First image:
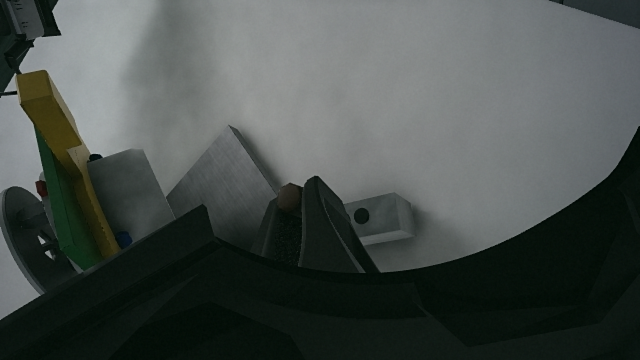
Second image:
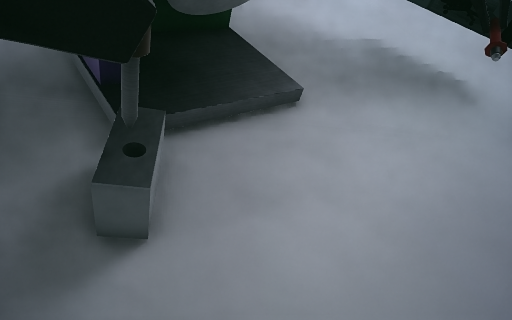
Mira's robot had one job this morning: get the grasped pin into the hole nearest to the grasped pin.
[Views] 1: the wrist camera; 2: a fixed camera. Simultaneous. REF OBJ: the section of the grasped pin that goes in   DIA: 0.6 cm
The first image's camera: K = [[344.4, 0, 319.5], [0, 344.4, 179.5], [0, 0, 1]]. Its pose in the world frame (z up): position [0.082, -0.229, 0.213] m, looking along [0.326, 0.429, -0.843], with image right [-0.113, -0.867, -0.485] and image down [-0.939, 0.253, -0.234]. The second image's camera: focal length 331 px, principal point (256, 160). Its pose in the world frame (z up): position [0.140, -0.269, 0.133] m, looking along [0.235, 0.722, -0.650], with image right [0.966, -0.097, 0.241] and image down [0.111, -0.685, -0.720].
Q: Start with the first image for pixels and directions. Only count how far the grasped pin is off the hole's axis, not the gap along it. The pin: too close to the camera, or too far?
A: Too far
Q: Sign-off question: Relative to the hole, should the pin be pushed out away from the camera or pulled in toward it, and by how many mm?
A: In toward the camera, 2.6 mm
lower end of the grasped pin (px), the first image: (349, 220)
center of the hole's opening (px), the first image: (361, 216)
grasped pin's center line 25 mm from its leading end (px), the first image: (328, 212)
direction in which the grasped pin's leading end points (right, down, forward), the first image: [0.48, 0.25, 0.84]
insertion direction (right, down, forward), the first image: [0.48, 0.23, 0.84]
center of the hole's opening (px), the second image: (134, 149)
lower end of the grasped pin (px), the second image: (129, 127)
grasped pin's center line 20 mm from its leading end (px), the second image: (130, 85)
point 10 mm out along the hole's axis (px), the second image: (134, 131)
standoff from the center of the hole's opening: 7.8 mm
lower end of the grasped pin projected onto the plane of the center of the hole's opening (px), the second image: (129, 142)
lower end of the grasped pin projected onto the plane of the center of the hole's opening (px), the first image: (355, 222)
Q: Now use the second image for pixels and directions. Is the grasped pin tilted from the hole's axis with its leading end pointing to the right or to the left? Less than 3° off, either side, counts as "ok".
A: ok
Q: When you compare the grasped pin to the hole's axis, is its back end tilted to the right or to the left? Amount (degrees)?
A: 1° right
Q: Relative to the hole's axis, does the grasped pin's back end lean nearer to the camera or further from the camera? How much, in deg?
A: 1° nearer
